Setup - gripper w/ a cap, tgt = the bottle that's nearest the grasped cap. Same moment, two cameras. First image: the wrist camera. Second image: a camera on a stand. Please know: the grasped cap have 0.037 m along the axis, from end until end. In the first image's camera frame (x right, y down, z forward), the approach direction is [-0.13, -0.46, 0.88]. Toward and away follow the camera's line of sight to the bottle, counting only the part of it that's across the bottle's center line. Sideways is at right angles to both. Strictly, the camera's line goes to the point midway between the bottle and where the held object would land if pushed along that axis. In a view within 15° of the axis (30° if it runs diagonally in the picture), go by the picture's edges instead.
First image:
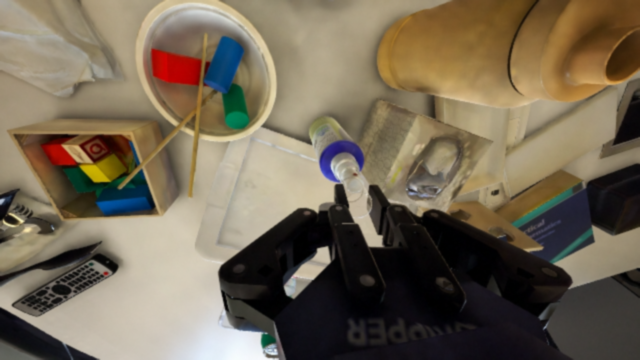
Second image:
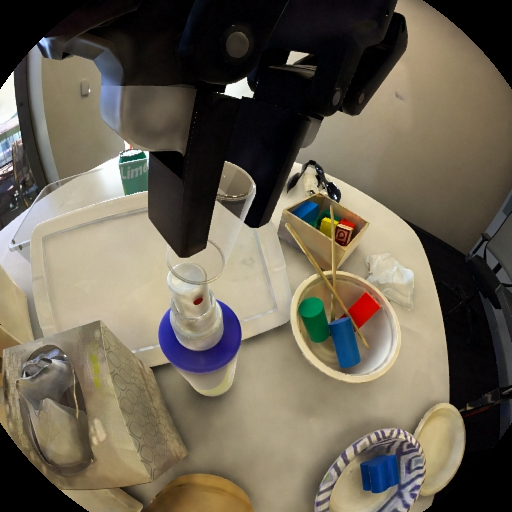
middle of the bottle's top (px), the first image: [355, 185]
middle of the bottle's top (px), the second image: [186, 276]
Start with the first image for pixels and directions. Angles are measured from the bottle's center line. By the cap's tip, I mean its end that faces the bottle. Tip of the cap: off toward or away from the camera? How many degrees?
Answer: Away, 14°
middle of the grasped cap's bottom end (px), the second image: [195, 258]
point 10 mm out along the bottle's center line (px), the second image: [183, 258]
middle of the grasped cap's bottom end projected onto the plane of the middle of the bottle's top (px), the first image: [349, 187]
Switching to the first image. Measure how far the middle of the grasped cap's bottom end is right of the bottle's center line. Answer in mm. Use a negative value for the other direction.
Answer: -6
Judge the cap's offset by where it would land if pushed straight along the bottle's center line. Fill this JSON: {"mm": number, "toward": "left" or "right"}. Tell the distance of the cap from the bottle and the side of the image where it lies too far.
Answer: {"mm": 6, "toward": "left"}
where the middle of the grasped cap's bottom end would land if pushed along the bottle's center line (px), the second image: [196, 267]
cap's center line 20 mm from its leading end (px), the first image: [354, 197]
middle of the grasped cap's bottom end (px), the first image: [350, 190]
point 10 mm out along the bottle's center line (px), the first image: [358, 191]
